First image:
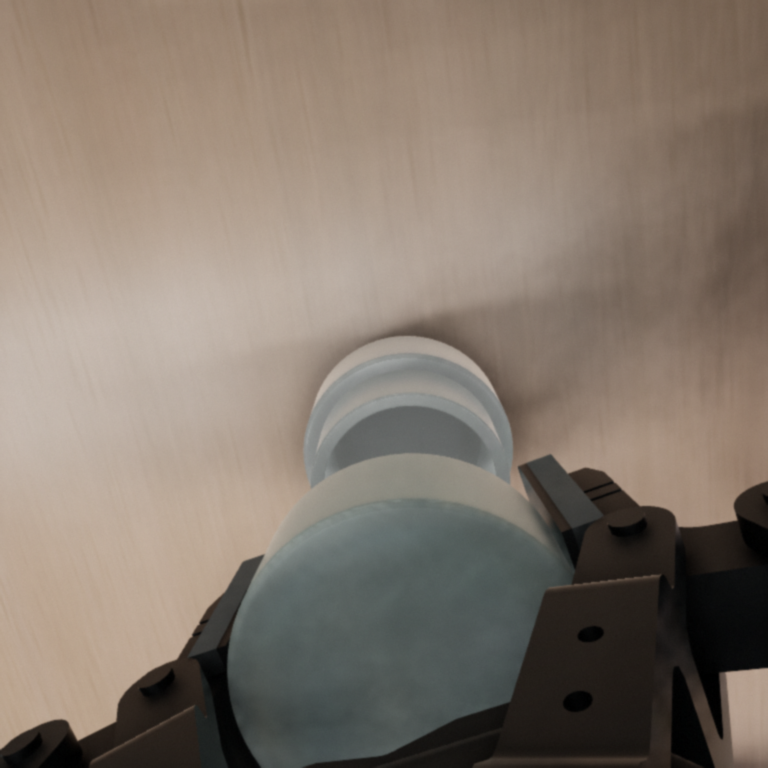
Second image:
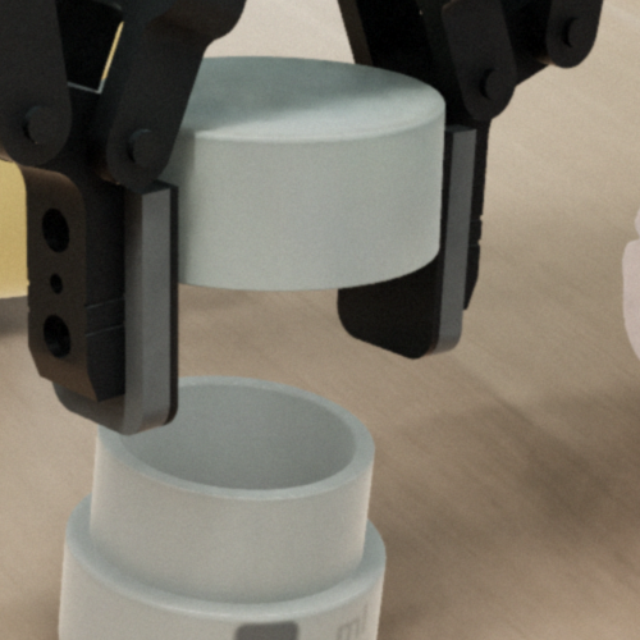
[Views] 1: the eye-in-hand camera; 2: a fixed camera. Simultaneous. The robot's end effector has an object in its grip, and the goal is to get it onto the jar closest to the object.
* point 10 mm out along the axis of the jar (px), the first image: (411, 509)
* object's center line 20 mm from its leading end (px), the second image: (267, 112)
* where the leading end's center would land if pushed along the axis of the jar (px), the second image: (243, 447)
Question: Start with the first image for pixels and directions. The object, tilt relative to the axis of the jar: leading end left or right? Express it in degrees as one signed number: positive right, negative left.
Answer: 1.1
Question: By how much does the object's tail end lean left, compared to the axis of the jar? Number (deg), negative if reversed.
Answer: 1.1
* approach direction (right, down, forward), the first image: [0.01, -0.29, 0.96]
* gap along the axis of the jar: 3.50 cm
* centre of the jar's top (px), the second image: (236, 433)
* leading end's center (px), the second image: (263, 240)
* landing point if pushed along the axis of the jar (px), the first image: (407, 508)
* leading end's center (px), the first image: (413, 601)
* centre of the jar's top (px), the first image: (410, 488)
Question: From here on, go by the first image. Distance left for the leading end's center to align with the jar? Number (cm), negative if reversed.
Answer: -0.08
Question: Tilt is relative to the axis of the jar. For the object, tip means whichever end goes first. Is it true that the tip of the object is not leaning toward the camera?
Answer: Yes
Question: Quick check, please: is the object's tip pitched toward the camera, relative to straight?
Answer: No
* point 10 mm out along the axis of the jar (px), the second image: (241, 375)
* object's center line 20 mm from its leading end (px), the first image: (414, 669)
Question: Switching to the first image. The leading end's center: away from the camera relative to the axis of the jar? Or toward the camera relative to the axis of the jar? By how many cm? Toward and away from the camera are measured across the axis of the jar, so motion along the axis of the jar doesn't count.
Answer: away, 0.48 cm
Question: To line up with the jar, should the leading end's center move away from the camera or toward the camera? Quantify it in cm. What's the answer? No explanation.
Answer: toward, 0.48 cm
